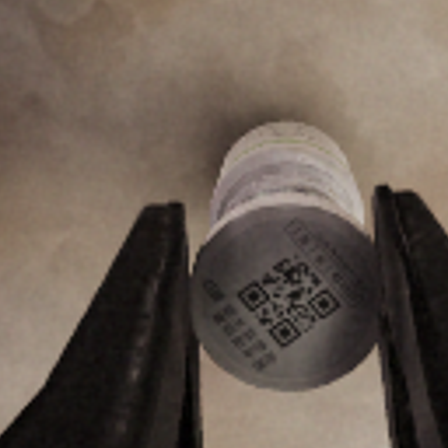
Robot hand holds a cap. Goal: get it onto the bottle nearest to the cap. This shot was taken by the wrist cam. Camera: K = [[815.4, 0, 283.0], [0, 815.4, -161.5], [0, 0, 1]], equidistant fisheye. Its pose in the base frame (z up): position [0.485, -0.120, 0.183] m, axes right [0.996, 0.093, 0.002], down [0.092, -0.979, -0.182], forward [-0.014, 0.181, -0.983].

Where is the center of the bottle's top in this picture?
(287, 247)

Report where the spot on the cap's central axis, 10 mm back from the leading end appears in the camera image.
(288, 298)

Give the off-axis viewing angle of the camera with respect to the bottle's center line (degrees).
18.3°

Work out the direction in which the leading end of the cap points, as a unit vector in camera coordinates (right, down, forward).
[0.00, 0.36, 0.93]

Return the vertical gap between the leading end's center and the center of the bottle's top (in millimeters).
26.0 mm

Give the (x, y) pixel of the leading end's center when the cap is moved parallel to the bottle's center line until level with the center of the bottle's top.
(287, 230)

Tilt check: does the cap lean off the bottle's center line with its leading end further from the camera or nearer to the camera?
Further

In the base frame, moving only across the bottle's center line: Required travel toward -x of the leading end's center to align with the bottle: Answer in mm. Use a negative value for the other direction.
-0.3

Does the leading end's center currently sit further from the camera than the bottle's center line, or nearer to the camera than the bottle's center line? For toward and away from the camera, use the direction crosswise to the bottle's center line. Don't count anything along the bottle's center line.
Nearer

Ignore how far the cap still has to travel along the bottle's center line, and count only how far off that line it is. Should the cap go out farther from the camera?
Yes

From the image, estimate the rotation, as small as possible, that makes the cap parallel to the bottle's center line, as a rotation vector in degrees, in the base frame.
[10, 1, 0]

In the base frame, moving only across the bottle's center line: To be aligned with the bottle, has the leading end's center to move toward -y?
Yes
